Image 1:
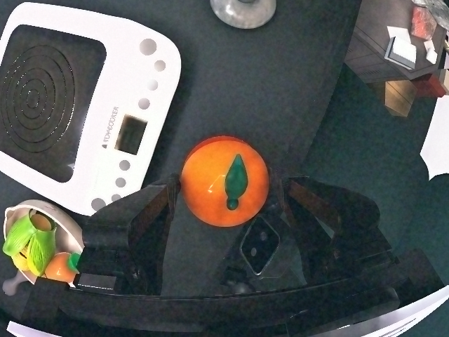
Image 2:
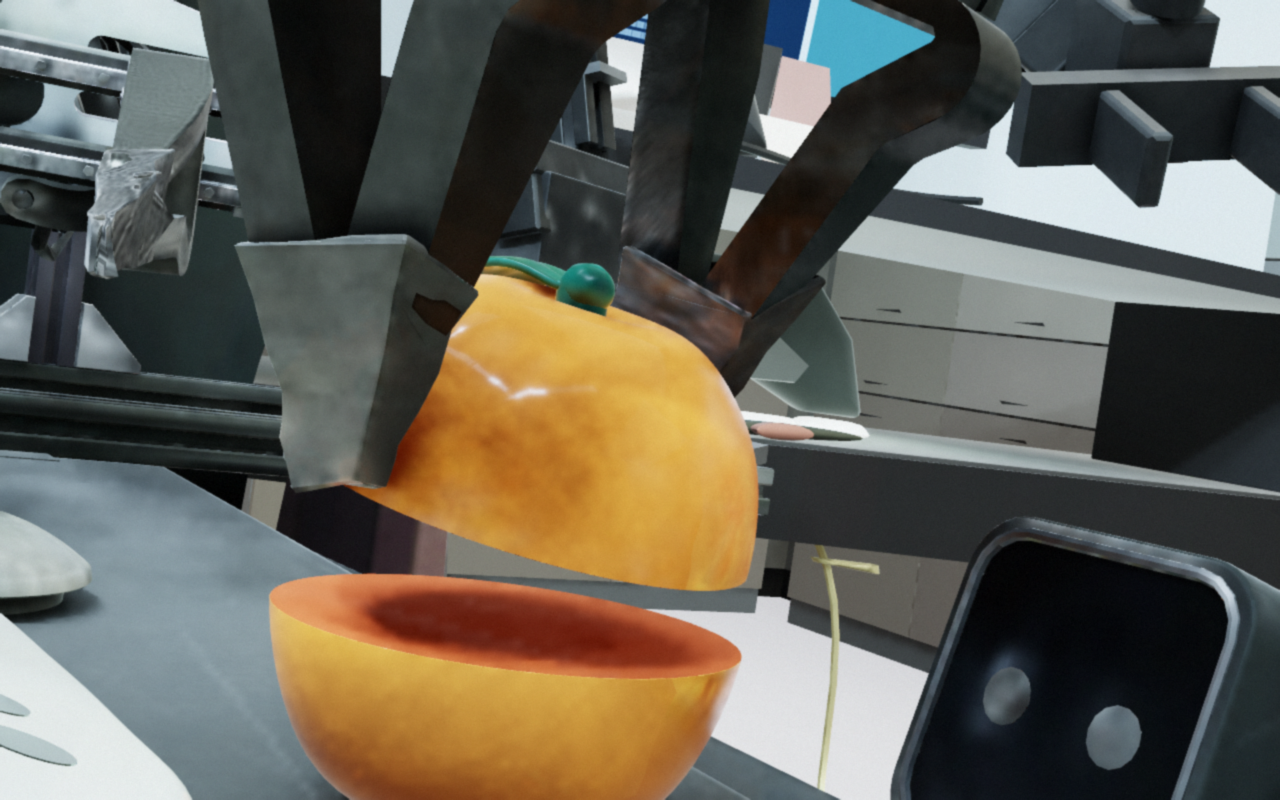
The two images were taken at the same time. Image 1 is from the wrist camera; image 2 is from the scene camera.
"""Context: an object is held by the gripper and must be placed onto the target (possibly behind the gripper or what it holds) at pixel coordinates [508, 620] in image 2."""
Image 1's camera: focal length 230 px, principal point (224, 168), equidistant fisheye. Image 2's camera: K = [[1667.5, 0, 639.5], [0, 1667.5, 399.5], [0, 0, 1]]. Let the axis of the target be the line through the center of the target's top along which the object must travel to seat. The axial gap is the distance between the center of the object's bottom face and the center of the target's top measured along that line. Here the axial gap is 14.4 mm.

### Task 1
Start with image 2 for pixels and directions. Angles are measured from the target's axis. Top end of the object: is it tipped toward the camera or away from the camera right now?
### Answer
toward
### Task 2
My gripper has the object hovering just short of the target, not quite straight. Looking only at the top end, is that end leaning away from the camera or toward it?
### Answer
Toward the camera.
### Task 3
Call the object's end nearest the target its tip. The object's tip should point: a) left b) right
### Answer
b
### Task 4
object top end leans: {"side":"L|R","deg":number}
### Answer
{"side":"R","deg":9.4}
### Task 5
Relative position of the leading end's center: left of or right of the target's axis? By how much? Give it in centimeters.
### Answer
0.0 cm
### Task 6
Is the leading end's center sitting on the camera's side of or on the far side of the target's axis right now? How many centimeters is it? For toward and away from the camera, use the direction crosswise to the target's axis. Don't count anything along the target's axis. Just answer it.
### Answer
0.0 cm
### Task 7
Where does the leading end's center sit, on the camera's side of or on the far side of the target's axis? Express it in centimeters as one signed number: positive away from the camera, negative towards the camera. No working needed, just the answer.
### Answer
0.0
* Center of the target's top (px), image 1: (223, 176)
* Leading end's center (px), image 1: (224, 181)
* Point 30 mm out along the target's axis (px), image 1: (227, 190)
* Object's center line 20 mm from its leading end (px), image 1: (228, 197)
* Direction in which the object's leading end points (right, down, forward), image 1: [-0.11, -0.43, 0.90]
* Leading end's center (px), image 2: (521, 508)
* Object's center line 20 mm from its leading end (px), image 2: (568, 359)
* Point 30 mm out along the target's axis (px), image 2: (541, 387)
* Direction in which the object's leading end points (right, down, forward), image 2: [-0.31, 0.94, 0.12]
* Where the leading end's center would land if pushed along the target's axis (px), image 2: (505, 619)
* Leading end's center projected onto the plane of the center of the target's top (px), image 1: (223, 175)
